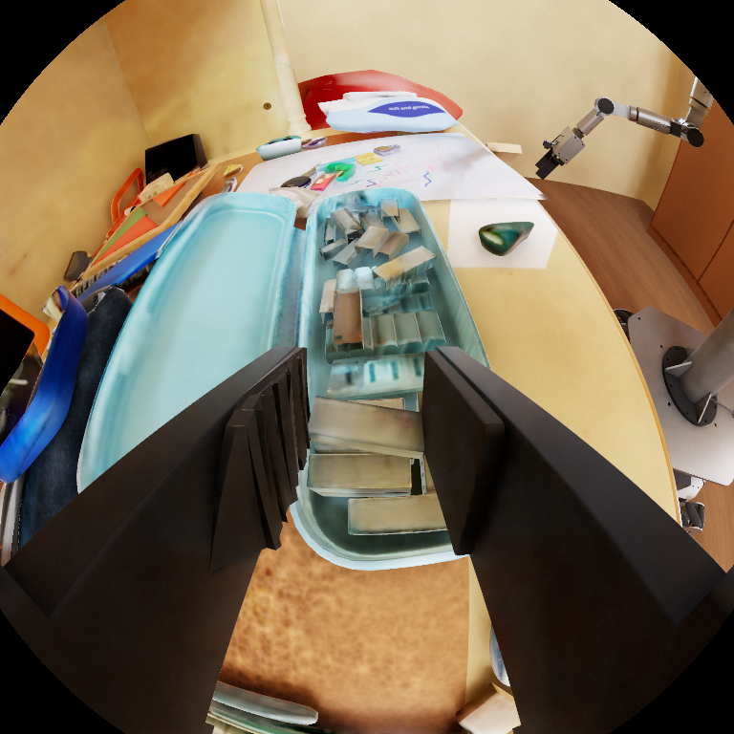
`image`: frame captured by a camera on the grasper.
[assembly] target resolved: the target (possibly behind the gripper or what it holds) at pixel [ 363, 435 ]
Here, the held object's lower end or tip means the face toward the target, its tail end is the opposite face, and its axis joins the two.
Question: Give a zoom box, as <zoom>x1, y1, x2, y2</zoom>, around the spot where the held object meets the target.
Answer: <zoom>270, 350, 450, 530</zoom>
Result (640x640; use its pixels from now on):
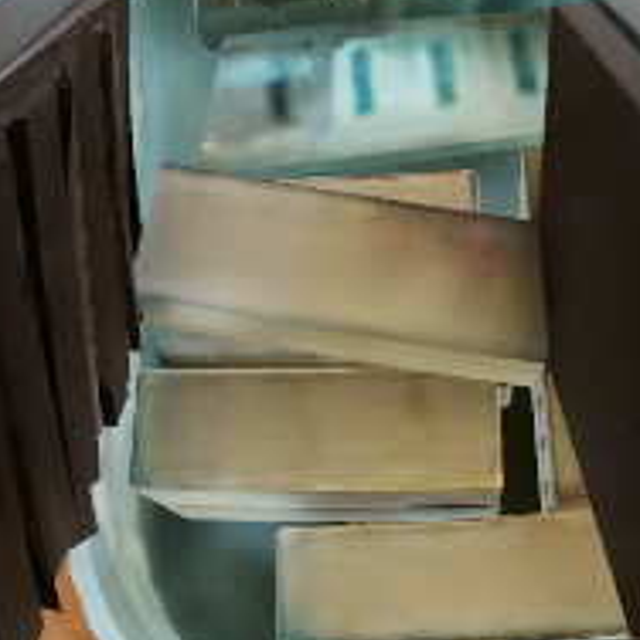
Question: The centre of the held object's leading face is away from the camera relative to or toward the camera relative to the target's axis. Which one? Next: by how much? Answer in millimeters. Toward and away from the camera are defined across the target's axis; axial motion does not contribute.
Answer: 2.3 mm toward
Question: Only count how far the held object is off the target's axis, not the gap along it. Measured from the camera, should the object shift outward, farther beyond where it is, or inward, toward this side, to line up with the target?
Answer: Outward
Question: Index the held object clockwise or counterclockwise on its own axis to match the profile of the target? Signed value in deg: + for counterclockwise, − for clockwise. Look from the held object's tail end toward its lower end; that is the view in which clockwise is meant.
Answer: +9
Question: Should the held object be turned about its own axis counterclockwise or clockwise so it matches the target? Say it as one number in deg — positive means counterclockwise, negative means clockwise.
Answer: +9
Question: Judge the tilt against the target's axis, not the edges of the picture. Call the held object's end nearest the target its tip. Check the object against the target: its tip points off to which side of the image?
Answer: Left
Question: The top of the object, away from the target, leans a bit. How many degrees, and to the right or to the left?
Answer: 7° to the right
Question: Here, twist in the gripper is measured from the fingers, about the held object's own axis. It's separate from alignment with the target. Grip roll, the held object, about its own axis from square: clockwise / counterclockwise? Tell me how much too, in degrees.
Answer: 10° clockwise
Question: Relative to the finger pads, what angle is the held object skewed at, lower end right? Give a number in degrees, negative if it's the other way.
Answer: 0
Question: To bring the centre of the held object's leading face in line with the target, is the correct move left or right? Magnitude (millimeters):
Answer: 1.5 mm left
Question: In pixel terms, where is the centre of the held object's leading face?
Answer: (345, 290)
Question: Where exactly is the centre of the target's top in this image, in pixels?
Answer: (332, 303)
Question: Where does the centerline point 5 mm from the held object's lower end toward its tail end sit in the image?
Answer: (345, 267)
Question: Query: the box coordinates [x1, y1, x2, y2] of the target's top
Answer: [151, 237, 518, 364]
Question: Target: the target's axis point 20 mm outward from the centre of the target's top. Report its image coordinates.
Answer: (297, 215)
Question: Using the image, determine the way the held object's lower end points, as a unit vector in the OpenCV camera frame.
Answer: [0.00, 0.56, 0.83]
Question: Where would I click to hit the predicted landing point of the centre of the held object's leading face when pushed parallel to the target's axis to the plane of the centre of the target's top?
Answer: (355, 319)
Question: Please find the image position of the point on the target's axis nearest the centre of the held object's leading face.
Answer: (319, 272)
